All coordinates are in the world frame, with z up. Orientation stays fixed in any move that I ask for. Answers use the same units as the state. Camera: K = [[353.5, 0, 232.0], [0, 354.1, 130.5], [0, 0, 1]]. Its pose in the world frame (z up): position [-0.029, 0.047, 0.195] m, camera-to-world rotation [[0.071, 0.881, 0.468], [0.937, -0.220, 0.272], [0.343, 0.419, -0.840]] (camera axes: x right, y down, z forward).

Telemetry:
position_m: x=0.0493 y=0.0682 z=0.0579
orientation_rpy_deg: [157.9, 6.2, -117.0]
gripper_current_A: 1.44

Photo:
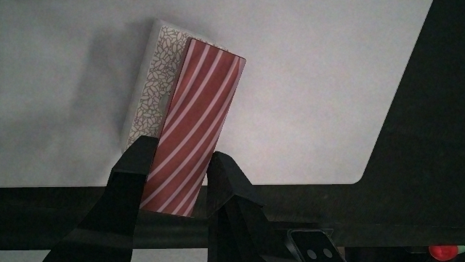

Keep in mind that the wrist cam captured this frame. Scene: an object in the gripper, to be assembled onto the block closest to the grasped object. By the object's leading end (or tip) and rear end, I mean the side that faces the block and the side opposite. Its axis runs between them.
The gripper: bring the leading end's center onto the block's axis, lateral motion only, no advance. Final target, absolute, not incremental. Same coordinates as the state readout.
x=0.0476 y=0.0676 z=0.0579
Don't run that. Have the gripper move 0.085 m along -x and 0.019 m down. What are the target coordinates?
x=-0.0357 y=0.0682 z=0.0389
